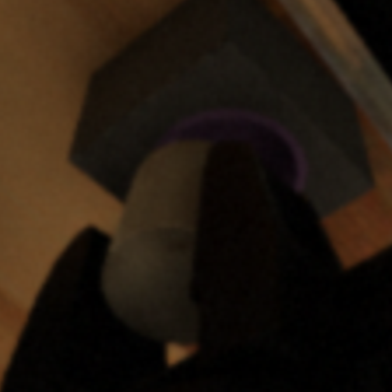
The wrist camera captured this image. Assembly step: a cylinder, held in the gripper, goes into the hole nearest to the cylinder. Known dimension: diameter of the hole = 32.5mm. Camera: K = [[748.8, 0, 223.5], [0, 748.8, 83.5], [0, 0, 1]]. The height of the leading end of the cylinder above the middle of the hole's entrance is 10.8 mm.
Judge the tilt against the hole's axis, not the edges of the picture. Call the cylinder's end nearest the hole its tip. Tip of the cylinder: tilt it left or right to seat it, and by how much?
Left by 5.8°

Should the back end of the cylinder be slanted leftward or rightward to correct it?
It should be slanted rightward.

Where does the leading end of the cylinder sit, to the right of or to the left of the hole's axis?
Left

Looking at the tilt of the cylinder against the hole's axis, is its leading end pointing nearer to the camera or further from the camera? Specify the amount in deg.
Further, 6.2 degrees

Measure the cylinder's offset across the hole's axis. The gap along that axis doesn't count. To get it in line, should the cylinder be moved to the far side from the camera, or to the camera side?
To the far side from the camera, 3.0 mm.

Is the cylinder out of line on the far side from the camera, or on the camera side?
On the camera side, 3.0 mm.
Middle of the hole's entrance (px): (227, 173)
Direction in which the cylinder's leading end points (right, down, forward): [0.10, -0.45, 0.89]
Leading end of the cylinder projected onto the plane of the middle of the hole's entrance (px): (198, 163)
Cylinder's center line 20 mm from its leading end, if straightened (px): (194, 262)
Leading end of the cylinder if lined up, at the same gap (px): (228, 205)
